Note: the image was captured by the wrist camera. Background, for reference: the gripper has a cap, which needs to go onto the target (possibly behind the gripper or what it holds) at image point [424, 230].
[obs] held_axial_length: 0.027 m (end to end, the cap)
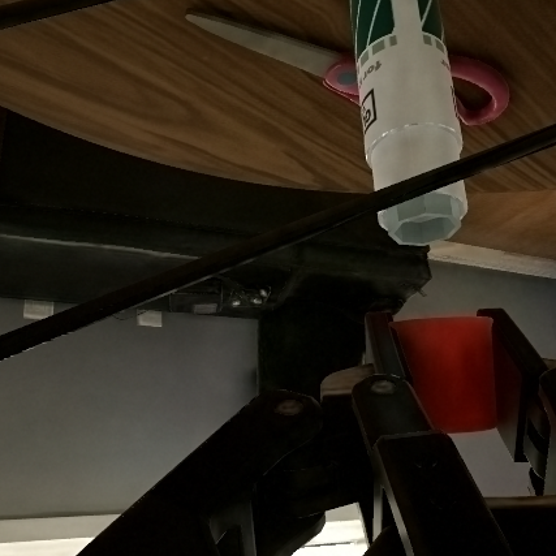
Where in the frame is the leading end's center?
(437,321)
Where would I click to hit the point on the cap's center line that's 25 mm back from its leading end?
(444,422)
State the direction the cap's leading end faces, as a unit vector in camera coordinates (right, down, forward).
[-0.04, -0.99, 0.11]
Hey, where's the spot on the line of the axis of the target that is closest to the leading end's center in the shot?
(436,319)
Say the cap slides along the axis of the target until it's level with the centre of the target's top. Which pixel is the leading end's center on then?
(425,232)
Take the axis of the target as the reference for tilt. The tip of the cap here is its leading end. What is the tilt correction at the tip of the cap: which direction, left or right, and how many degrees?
Left, 4°
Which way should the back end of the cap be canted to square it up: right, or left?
It should be canted right.
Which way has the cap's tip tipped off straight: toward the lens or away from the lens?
Toward the lens, by 14°.
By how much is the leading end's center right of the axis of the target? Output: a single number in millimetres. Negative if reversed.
0.2
